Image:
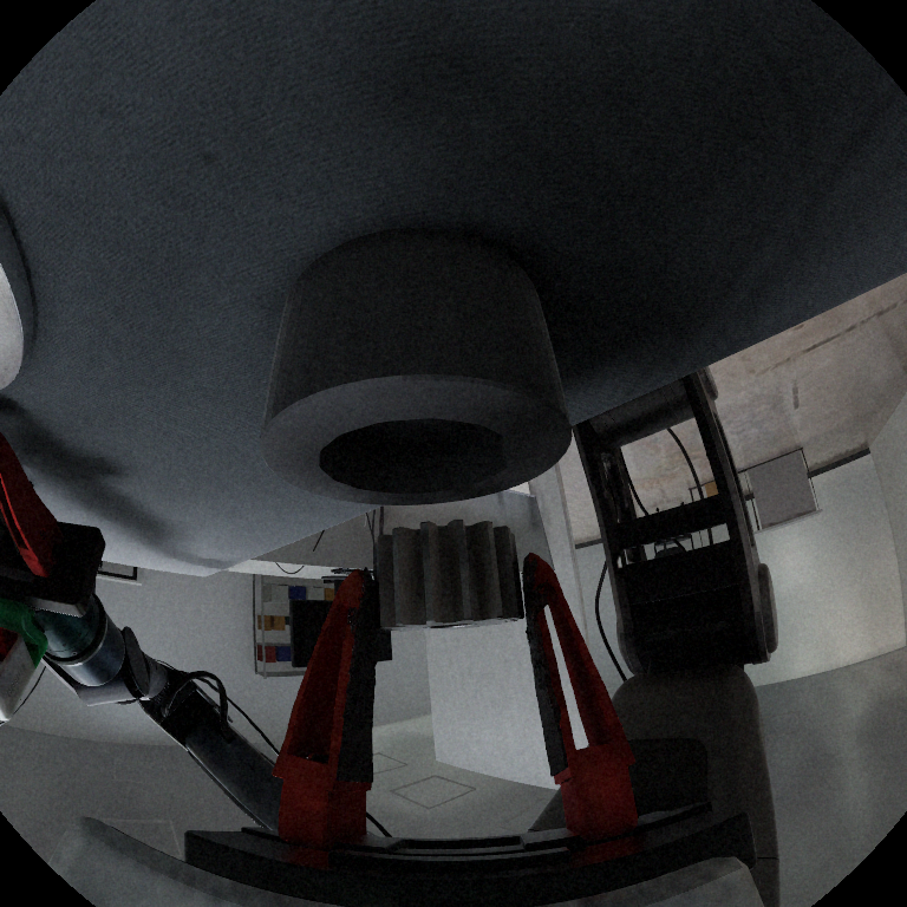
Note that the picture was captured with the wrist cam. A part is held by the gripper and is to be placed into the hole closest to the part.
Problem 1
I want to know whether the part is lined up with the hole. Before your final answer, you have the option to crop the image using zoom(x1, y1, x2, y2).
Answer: zoom(190, 320, 600, 730)
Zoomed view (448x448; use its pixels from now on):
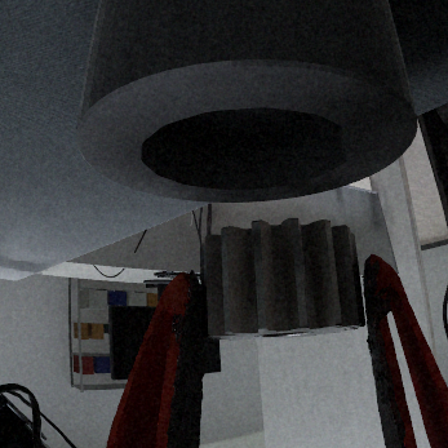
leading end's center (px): [277, 242]
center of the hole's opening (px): [247, 158]
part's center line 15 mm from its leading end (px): [281, 295]
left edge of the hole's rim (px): [143, 163]
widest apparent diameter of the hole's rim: 214 px
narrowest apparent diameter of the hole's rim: 81 px
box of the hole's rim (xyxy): [141, 107, 355, 189]
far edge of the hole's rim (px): [252, 189]
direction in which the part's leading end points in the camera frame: [-0.08, -0.88, 0.47]
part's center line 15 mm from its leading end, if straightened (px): [281, 296]
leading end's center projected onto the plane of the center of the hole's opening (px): [274, 203]
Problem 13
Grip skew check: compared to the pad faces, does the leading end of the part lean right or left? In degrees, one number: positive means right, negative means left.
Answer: 0
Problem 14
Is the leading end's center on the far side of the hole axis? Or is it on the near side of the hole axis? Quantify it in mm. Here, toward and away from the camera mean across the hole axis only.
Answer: 36 mm to the far side
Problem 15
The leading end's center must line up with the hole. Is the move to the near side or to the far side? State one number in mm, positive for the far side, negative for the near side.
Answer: -36
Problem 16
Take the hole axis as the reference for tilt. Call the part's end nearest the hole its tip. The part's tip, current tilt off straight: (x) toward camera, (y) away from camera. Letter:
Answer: y
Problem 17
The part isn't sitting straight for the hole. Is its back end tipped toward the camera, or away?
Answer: Toward
